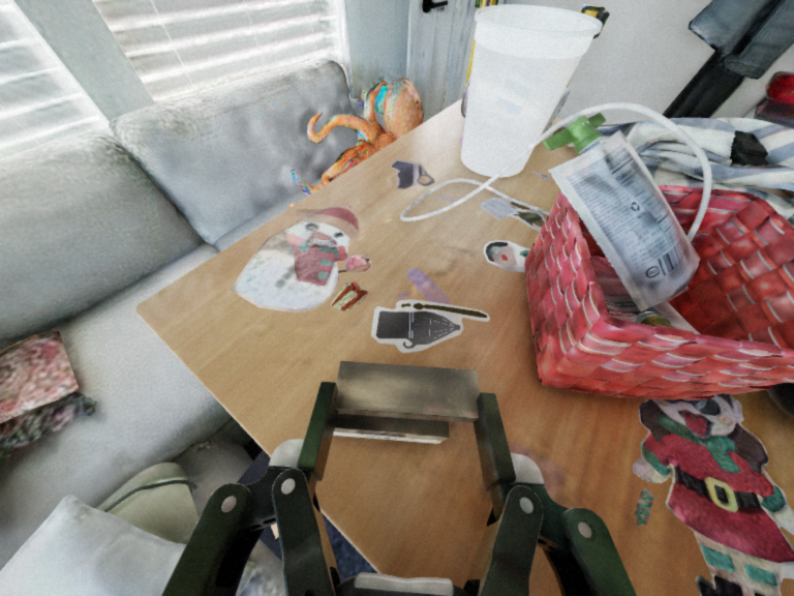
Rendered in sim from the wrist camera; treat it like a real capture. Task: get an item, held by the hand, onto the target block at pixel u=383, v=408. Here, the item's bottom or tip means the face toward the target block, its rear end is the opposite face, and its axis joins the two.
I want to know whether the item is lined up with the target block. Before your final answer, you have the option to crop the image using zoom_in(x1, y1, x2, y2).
zoom_in(240, 230, 560, 550)
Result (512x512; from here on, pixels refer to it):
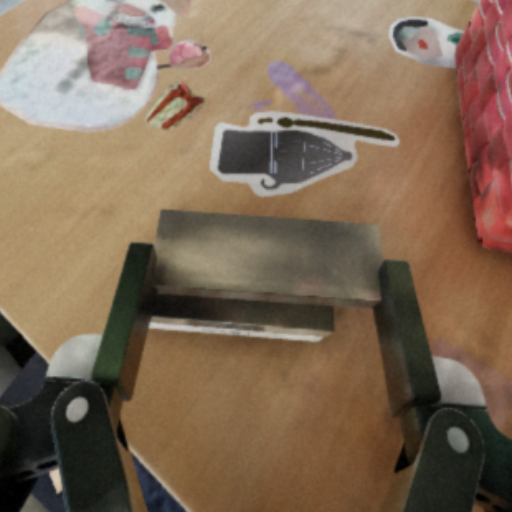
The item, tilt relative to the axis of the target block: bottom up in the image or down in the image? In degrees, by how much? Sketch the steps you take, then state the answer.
Bottom at [265, 263]
10 mm back along its center line: [267, 256]
If it were straight, that would be at [267, 255]
The difference has a component of 0.5 px down in the image
At about 3.06 px/mm, that's 0.5 / 3.06 = 0.2 mm
Its rear end leans asin(0.2 / 10) = 1° that way, so its bottom points up in the image
Answer: up, 1 degree
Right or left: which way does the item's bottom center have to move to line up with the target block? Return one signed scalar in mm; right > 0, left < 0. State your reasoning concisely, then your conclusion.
Bottom at [265, 263], target block at [229, 285]
Gap along the axis ≈ 7.0 mm
Pushed straight on, it lands at [265, 269]
Its miss has a component of 35.9 px right
Scale that way ≈ 2.75 px/mm
Offset = 35.9 / 2.75 = 13.1 mm
Answer: -13.1
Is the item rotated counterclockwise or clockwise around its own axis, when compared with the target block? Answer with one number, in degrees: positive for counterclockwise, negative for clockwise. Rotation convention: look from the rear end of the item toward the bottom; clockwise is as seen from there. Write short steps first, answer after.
Across its bottom, its midline runs from [160, 256] to [371, 271]
Matched to the target block, that would run from [160, 255] to [372, 272]
So it's rolled about 0°
Answer: 0
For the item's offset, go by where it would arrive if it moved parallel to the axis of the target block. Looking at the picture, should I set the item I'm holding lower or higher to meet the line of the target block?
lower
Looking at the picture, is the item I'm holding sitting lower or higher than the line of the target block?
higher
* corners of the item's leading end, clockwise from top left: [166, 222], [368, 236], [375, 309], [154, 293]
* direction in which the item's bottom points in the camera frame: [-0.02, 0.55, 0.83]
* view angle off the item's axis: 14 degrees
